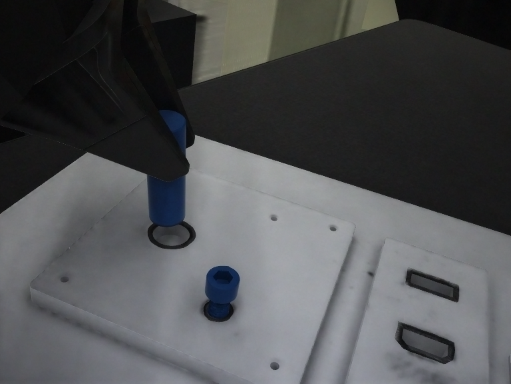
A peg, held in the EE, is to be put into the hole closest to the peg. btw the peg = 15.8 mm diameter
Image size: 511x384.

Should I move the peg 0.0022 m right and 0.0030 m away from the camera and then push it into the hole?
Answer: Not yet. Swing the peg's upper end 3 degrees right and 5 degrees away from the camera, pivoting on its leading end. Then make that move, and push it straight in.
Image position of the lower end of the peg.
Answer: (167, 215)
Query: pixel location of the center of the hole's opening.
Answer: (171, 233)
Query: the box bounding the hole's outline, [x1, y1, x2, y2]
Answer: [152, 222, 189, 245]
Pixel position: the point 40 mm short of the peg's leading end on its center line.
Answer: (165, 140)
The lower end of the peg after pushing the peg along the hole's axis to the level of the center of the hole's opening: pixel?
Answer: (166, 237)
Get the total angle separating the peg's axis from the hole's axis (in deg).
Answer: 6 degrees
